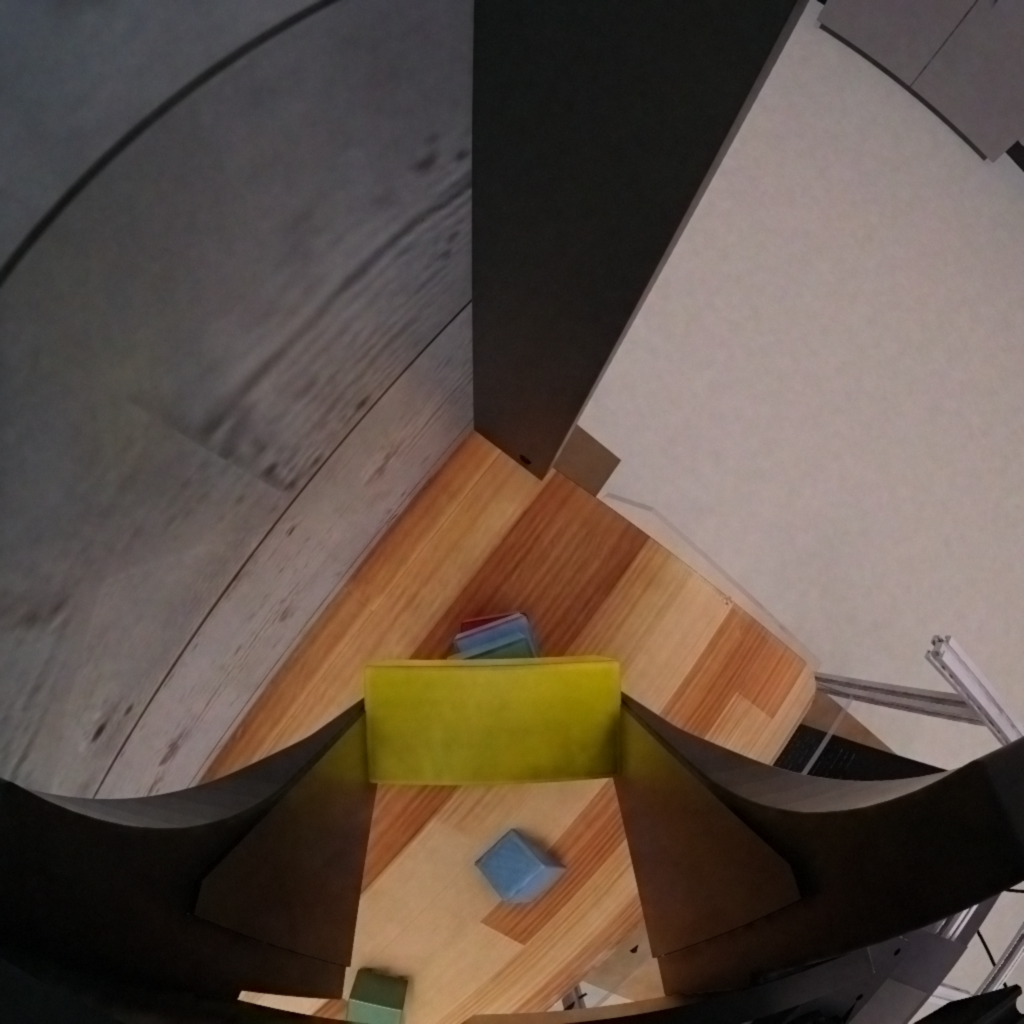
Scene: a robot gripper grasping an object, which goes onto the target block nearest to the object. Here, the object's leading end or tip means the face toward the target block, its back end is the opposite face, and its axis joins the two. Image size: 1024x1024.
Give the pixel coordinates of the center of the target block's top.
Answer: (499, 693)
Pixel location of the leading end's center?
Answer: (493, 709)
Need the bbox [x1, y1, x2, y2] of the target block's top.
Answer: [442, 637, 556, 748]
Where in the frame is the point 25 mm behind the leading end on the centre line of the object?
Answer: (493, 724)
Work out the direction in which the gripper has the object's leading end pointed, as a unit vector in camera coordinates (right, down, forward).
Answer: [-0.04, 0.22, 0.97]
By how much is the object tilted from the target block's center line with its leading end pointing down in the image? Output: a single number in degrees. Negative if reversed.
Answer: 3.6
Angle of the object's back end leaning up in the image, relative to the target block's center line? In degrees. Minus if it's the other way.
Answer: 3.6
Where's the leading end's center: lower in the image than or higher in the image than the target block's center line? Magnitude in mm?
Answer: 0 mm
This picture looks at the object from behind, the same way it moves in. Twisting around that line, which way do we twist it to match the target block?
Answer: Counterclockwise.
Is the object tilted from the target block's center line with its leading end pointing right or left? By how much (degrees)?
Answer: right, 1.6°
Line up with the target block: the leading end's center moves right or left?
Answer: right
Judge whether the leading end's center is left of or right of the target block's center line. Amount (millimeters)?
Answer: left, 3 mm
